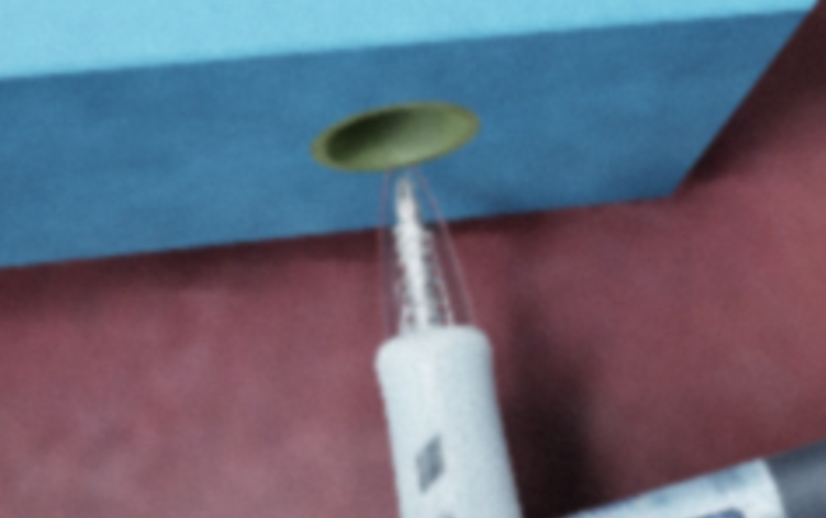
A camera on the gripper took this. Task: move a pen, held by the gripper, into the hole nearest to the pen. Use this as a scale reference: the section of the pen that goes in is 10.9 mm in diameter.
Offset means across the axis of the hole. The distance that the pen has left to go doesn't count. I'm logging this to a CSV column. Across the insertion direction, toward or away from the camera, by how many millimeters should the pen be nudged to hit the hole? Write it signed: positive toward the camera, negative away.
4.6
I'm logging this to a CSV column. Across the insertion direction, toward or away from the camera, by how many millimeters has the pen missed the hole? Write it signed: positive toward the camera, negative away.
-4.6
